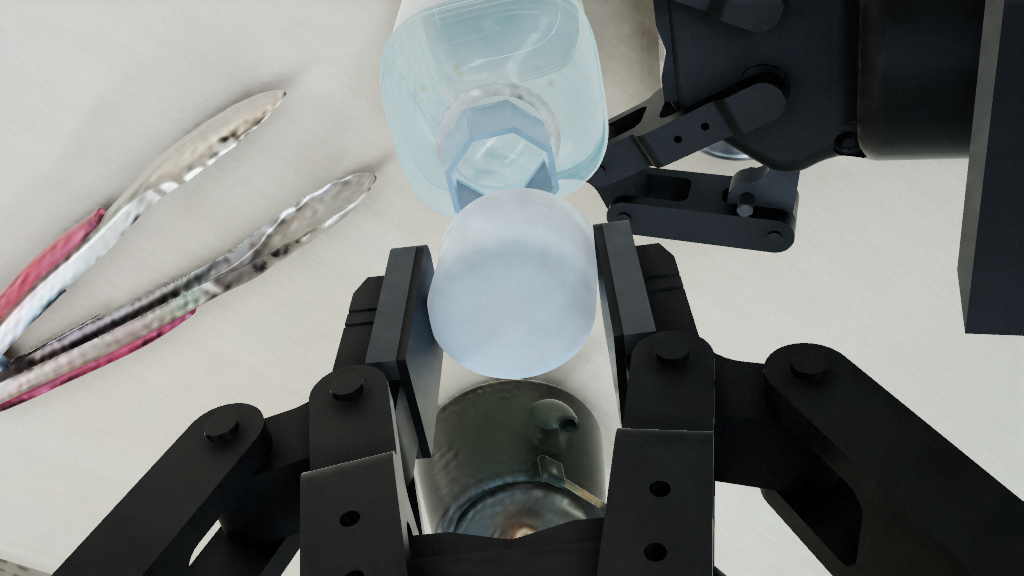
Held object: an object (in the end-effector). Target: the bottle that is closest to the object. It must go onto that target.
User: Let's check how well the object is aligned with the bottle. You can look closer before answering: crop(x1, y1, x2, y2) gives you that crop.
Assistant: crop(360, 80, 660, 380)
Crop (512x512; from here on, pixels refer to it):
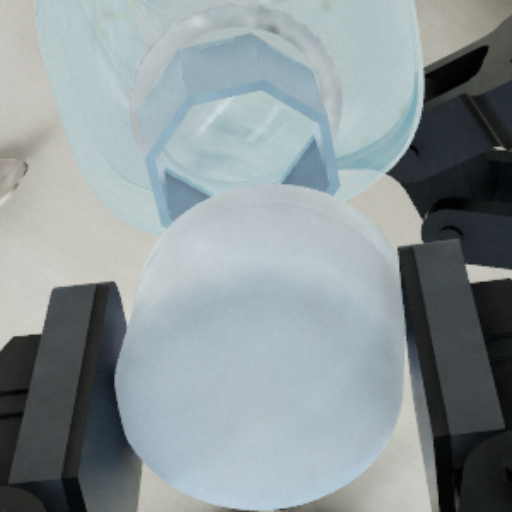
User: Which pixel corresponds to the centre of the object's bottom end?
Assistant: x=272, y=304
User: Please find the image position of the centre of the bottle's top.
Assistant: x=244, y=172
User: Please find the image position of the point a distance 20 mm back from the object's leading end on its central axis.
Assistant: x=273, y=399
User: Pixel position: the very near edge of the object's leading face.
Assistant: x=245, y=184
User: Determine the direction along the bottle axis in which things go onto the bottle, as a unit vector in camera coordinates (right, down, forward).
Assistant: [-0.11, -0.55, 0.83]
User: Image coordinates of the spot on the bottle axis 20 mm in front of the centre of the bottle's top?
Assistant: x=260, y=243
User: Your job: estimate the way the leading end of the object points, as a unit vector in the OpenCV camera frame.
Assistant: [0.00, -0.54, 0.84]
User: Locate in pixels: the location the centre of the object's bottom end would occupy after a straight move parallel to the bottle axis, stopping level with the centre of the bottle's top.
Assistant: x=242, y=173
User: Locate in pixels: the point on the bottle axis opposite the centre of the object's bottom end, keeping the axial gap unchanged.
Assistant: x=274, y=302
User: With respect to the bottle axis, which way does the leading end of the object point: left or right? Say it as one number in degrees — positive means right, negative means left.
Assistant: 6
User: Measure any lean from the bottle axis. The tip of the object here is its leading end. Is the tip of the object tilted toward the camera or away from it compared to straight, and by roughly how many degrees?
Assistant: Away from the camera, 2°
